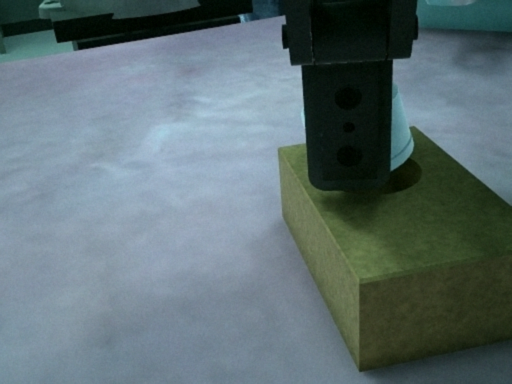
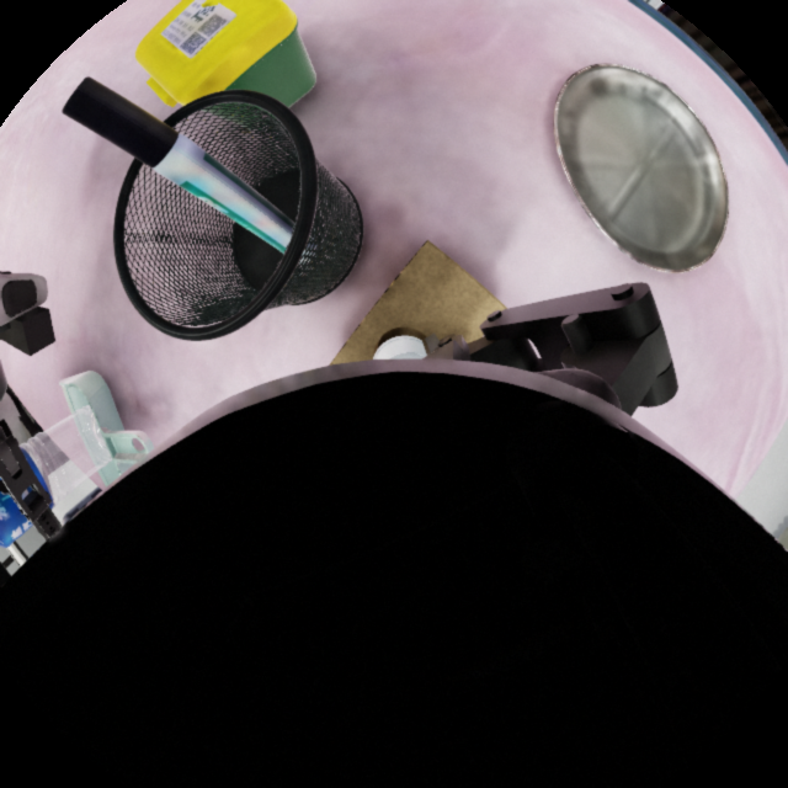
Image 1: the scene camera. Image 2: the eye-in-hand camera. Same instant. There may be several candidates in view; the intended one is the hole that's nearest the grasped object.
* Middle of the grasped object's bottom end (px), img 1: [364, 155]
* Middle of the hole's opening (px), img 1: [370, 171]
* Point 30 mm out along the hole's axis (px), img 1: [371, 75]
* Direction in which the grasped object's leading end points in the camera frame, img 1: [0.33, 0.81, 0.48]
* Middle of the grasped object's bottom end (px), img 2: [403, 364]
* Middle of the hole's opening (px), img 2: [404, 357]
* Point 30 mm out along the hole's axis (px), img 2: [397, 376]
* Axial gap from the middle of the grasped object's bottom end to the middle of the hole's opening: 5 mm
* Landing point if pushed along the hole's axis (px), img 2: [404, 361]
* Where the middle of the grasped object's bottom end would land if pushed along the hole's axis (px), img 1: [364, 169]
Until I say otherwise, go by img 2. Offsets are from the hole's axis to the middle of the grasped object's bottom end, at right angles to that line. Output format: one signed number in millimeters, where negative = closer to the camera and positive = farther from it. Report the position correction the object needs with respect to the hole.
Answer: -2
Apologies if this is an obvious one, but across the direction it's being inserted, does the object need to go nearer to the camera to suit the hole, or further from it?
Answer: nearer
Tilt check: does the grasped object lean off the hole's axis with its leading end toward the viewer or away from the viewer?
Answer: Toward
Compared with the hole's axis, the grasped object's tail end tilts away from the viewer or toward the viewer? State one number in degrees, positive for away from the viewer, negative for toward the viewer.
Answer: 6
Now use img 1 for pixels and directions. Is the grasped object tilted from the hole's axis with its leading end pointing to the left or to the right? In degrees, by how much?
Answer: Right, 14°
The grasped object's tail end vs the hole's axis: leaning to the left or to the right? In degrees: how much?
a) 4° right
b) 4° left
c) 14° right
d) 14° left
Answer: d
